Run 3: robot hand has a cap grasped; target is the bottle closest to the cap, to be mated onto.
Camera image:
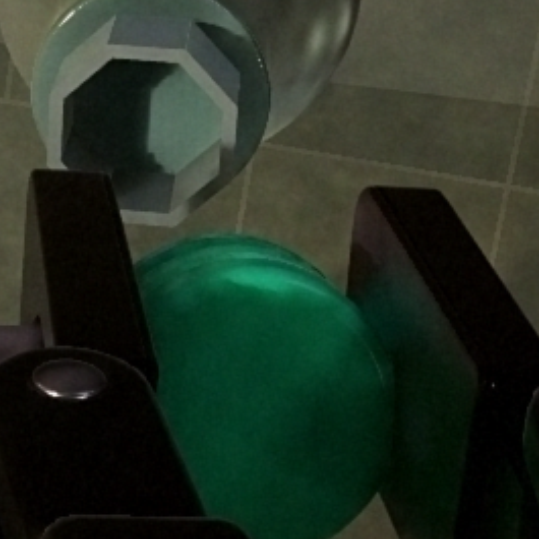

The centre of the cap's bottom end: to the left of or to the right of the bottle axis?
Right

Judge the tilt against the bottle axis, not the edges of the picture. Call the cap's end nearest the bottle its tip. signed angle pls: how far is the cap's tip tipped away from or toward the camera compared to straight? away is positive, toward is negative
+12.0°

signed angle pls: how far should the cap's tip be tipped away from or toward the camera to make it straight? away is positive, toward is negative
-12.0°

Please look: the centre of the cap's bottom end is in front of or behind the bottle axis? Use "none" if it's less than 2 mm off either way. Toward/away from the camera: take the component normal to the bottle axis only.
Behind

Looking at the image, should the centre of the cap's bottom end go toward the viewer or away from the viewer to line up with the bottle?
Toward

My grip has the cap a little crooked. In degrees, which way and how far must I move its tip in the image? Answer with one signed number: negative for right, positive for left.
-11.3°

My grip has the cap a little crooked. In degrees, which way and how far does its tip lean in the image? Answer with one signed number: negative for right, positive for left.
11.3°

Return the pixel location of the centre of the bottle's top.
(140, 137)

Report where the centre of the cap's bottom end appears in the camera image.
(218, 370)

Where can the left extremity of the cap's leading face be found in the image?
(78, 355)

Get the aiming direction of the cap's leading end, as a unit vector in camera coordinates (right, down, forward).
[-0.07, -0.08, 0.99]

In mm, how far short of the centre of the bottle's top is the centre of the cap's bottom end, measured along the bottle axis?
23 mm

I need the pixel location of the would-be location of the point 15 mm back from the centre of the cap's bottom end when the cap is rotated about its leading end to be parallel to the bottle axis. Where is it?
(212, 450)

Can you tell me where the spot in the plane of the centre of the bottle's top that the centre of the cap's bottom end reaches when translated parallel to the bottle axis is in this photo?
(225, 270)
